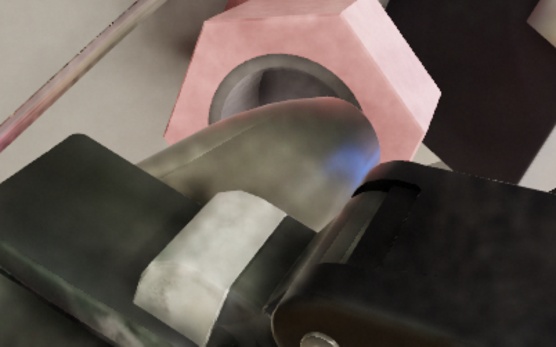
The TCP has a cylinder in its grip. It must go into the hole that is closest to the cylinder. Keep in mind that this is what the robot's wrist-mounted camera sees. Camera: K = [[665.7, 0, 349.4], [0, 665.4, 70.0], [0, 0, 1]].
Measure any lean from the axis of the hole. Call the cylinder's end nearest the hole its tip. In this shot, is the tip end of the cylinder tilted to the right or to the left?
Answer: It's tilted to the right.
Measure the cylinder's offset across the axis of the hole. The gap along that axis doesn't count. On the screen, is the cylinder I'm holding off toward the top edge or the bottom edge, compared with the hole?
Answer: top
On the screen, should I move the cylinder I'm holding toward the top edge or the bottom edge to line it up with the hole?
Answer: bottom
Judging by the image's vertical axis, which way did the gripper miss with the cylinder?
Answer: Up
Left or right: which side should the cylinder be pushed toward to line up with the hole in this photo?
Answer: left
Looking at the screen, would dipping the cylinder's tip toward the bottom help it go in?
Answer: Yes
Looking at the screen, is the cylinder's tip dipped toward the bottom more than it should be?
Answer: No
